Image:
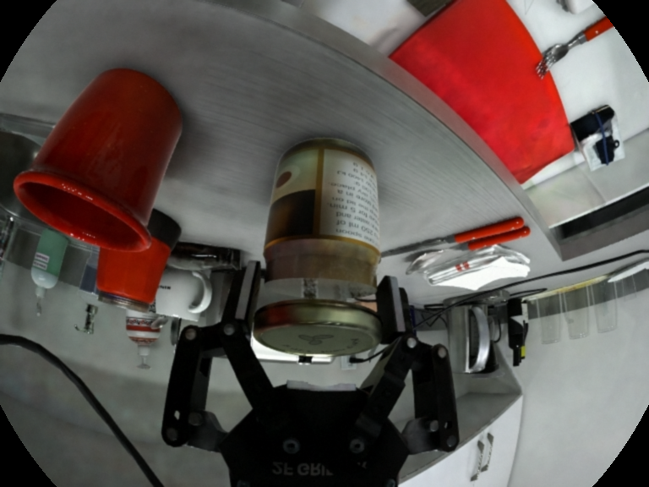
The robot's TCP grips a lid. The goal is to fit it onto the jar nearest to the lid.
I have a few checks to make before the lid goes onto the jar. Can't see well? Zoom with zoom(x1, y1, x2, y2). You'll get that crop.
zoom(220, 190, 450, 420)
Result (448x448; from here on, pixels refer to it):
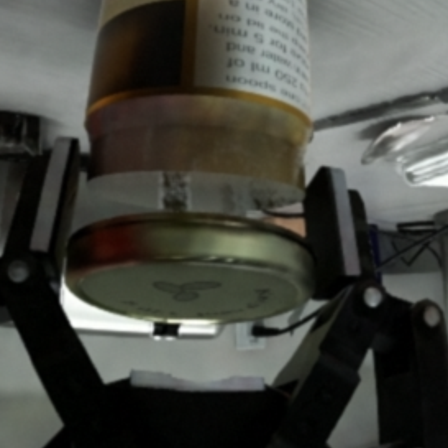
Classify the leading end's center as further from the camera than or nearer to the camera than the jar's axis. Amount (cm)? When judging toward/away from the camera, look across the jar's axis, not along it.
Can't tell exactly from this view: probably between 0.80 cm nearer and 0.40 cm further. I'd look again from closer, or from another side.
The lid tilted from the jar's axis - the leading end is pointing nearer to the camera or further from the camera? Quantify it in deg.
17° further
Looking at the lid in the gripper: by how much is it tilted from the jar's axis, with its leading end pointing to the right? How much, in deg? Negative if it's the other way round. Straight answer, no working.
-1
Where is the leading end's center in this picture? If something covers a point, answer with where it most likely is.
(190, 263)
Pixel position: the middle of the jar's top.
(195, 196)
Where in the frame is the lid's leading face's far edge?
(189, 296)
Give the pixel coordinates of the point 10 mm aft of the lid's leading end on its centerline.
(189, 295)
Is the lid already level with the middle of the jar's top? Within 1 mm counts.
no
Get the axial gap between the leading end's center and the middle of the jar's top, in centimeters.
2.08
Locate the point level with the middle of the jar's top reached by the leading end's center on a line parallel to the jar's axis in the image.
(193, 196)
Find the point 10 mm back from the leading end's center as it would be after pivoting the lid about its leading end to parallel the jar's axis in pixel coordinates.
(188, 296)
